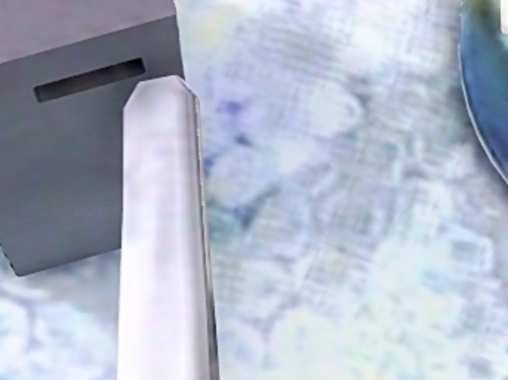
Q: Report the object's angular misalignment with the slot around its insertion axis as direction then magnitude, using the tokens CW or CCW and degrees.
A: CCW 20

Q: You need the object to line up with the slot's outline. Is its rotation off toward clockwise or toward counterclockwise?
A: It's off toward counterclockwise.

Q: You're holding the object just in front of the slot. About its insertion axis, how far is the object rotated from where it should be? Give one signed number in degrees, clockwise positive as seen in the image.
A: -20°

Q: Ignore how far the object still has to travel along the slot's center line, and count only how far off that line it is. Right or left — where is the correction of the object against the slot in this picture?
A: Left

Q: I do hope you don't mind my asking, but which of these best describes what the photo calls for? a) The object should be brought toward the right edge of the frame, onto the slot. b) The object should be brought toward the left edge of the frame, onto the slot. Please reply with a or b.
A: b

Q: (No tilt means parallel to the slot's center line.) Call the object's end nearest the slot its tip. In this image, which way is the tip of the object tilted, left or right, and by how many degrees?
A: Right, 14 degrees

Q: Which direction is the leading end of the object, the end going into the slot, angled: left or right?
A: right

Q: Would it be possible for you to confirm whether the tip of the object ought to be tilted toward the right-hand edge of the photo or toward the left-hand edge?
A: It ought to be tilted toward the left-hand edge.
